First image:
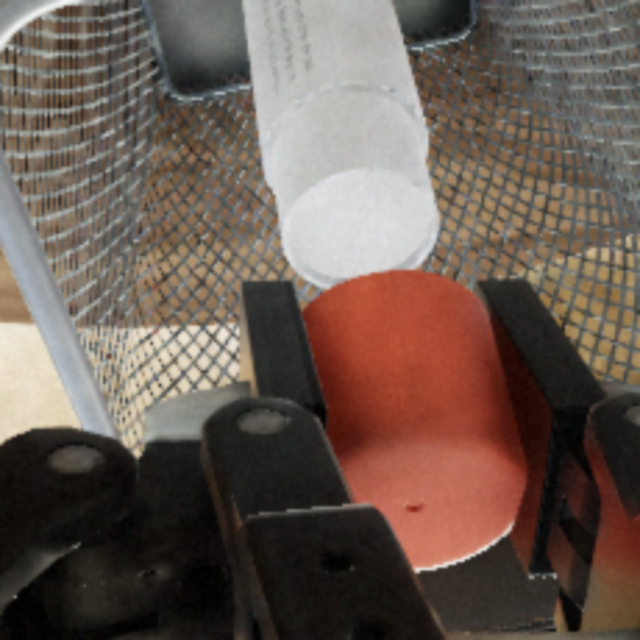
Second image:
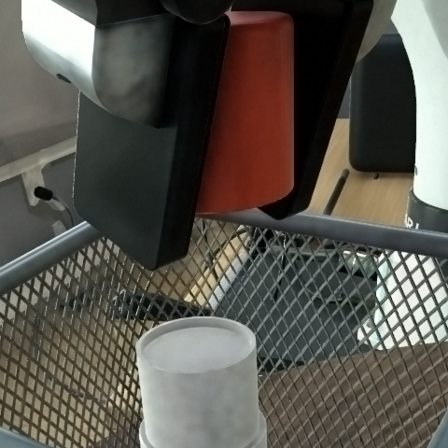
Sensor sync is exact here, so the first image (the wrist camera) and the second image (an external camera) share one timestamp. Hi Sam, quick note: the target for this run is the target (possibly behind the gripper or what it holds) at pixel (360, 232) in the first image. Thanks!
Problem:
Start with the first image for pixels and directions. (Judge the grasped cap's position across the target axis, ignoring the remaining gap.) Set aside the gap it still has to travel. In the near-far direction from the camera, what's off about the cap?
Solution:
It's too near the camera.

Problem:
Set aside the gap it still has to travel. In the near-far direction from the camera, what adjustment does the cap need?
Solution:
Move it farther from the camera.
